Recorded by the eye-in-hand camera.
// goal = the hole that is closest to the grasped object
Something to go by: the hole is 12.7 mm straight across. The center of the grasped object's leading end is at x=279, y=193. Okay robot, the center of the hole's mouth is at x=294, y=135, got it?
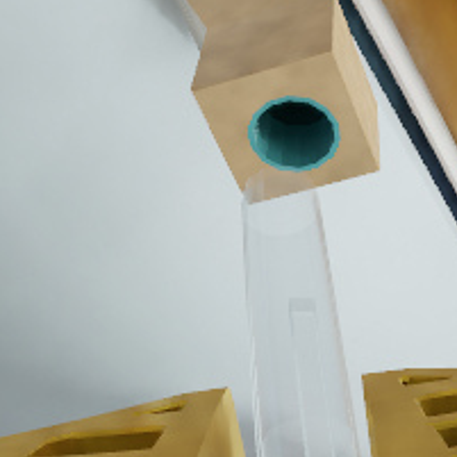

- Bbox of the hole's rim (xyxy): [254, 100, 334, 167]
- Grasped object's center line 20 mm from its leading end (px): x=289, y=288
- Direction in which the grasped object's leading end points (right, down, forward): [-0.08, -0.48, 0.87]
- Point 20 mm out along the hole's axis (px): x=286, y=217
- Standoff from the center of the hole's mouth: 9.7 mm
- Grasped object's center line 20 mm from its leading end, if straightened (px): x=269, y=286
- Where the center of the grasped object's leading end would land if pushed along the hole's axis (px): x=283, y=155
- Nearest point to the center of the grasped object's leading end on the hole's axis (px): x=290, y=172

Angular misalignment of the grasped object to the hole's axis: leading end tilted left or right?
Left

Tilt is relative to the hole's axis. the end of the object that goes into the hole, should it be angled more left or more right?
right

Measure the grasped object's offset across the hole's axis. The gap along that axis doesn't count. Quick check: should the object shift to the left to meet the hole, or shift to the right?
It should shift to the right.

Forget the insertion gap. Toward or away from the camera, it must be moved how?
Toward the camera

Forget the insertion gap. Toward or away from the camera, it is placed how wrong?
Too far away from the camera

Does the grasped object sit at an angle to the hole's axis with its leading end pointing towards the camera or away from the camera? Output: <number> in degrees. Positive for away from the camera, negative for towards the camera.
-1

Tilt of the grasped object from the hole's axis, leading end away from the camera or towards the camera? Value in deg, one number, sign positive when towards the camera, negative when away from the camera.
1
